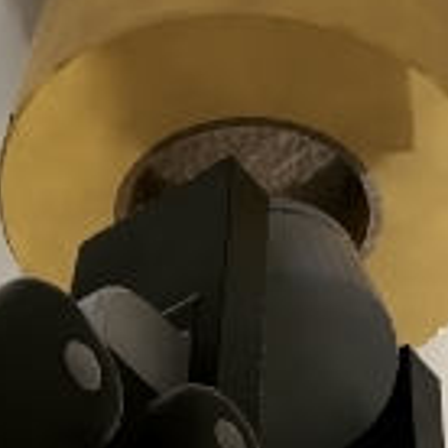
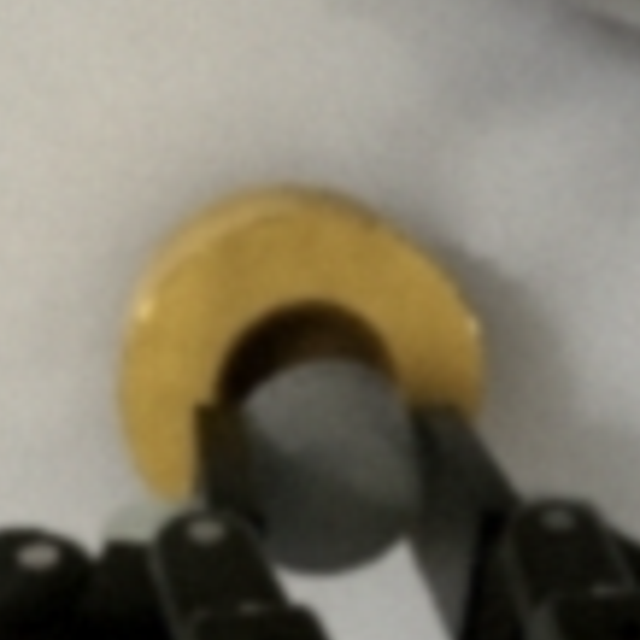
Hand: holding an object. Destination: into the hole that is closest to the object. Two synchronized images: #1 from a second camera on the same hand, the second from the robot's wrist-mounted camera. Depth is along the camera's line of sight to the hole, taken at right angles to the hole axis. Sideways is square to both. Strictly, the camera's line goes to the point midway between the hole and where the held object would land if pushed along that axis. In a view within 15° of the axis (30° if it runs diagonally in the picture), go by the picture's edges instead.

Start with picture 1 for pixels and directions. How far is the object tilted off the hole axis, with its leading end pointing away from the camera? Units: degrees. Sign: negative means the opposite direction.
13
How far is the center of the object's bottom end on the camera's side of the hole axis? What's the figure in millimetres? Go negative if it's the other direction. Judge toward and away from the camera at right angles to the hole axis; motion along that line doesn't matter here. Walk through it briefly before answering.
Picture 1: leading end at [241, 304], hole at [247, 219]
Picture 2: leading end at [320, 436], hole at [305, 396]
Let g be the gap along the axis, d the offset away from picture 1's camera, and s the offset to the right in picture 1
s ≈ 0.4 mm
In picture 1 it looks 9.8 mm out along the axis: 0.66 g + 0.75 d = 9.8
In picture 2 it looks 6.6 mm out along the axis: 0.36 g - 0.84 d + 0.41 s = 6.6
Solving: g = 15.8 mm, d = -0.9 mm
So: 0.9
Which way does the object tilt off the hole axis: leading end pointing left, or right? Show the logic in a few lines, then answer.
Leading end at [241, 304]
10 mm back along its center line: [259, 351]
If it were straight, that would be at [235, 367]
The difference has a component of 22.0 px right
At about 9.06 px/mm, that's 22.0 / 9.06 = 2.4 mm
Its back end leans asin(2.4 / 10) = 14° that way, so its leading end points left
So: Left
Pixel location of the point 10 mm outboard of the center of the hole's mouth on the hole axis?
[241, 274]
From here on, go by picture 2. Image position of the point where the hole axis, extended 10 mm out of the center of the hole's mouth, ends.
[313, 417]
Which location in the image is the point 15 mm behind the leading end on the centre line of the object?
[331, 503]
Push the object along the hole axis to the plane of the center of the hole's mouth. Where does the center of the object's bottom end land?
[307, 401]
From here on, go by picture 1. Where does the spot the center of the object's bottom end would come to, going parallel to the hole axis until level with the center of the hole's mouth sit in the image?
[251, 213]
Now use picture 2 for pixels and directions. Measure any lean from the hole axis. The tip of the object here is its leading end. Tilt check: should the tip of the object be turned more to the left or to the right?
left
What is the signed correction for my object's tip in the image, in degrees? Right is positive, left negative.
-7°
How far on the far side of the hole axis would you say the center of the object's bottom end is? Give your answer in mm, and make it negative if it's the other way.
1.0
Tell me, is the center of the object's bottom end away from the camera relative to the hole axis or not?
Yes
